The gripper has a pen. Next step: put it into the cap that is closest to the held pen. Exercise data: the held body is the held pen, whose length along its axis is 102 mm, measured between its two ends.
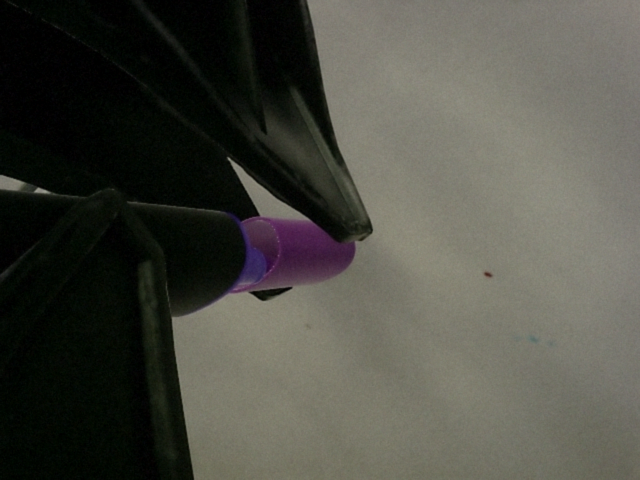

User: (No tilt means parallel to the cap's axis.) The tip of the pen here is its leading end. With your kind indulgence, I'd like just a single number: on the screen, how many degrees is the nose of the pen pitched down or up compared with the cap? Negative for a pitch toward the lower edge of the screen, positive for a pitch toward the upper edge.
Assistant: -2°
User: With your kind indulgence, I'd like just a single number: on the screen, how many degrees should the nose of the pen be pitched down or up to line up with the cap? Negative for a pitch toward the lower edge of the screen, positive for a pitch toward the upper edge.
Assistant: +2°
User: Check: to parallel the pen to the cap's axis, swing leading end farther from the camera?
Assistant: No
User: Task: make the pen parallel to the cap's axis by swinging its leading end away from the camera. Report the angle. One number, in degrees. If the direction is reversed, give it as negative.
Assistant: -12
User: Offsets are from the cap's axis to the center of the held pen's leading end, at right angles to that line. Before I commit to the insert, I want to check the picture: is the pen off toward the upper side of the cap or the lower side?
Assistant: It's off toward the lower side in the picture.
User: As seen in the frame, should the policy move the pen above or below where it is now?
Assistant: Above
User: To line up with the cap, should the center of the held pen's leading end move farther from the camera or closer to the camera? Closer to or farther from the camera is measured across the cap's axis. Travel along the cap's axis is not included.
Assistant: Farther
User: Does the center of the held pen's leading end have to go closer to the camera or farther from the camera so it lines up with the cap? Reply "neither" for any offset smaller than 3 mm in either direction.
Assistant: Farther
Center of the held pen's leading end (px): [268, 266]
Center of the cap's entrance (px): [242, 256]
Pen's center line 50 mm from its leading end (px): [90, 264]
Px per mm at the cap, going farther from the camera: 2.7
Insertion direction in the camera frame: [0.65, 0.00, 0.76]
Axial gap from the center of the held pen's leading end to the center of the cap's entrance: 3 mm
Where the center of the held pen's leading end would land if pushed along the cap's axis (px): [278, 265]
